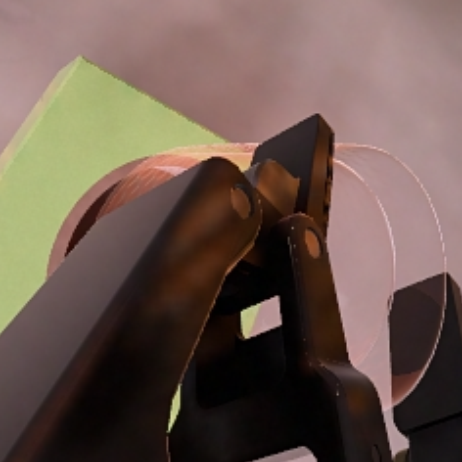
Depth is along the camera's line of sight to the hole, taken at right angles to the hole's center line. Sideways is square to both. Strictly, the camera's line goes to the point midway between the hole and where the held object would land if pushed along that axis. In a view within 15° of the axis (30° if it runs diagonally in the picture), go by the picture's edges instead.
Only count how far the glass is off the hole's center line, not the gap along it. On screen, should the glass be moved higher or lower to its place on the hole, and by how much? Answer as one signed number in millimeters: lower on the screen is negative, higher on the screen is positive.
-6.3 mm

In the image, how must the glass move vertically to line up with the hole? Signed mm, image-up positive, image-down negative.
-6.3 mm

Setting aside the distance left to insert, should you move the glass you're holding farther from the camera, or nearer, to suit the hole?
Farther

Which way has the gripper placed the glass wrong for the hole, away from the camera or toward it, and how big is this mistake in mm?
Toward the camera, 5.2 mm.

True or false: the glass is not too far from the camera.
True

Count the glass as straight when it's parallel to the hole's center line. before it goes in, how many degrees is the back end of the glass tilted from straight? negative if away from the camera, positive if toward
-4.6°

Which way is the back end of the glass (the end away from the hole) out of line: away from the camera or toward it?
Away from the camera

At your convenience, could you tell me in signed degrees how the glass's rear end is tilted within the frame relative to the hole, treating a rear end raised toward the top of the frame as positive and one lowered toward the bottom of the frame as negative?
+5.7°
